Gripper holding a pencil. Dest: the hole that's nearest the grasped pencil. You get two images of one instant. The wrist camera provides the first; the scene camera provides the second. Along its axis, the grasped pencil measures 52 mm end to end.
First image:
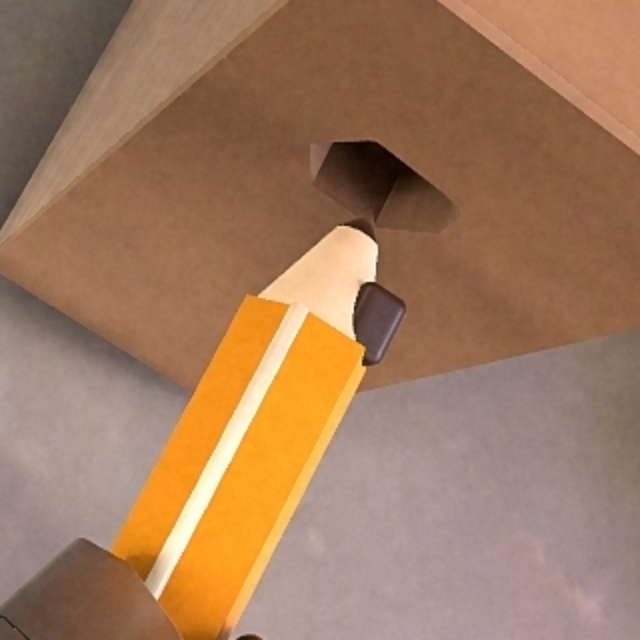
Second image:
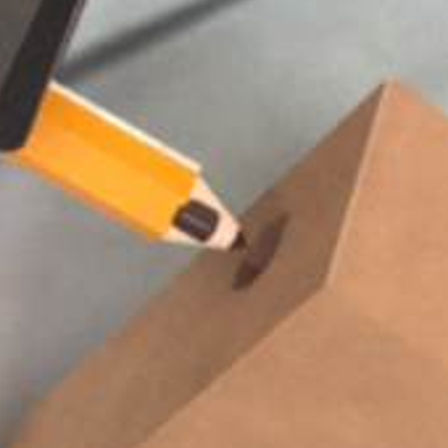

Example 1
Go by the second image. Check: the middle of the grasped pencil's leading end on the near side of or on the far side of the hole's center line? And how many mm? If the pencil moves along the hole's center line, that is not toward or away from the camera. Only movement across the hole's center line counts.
Near side, 0.1 mm

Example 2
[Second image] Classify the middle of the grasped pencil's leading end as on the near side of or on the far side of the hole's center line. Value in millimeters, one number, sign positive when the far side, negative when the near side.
-0.1

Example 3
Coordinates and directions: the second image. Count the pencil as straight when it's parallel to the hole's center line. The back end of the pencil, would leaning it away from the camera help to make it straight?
No

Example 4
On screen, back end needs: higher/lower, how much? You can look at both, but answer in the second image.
Higher, 4°

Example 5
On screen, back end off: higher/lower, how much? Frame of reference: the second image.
Lower, 4°

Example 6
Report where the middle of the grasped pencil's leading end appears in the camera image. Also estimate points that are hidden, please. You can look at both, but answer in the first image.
(372, 207)

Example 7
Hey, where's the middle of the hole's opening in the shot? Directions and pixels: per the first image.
(379, 188)

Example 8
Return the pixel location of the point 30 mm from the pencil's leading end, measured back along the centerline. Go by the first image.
(169, 597)

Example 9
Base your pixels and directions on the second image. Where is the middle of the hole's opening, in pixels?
(260, 252)

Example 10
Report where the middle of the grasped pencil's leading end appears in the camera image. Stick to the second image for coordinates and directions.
(250, 248)

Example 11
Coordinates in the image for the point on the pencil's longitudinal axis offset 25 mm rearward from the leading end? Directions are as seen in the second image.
(64, 141)

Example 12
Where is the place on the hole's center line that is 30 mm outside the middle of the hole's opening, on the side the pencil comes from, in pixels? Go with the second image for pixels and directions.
(47, 111)

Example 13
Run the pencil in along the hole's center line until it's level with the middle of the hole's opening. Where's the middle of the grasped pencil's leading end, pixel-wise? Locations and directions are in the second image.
(259, 254)

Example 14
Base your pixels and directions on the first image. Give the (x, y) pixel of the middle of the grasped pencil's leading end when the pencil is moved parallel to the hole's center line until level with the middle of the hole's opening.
(380, 191)
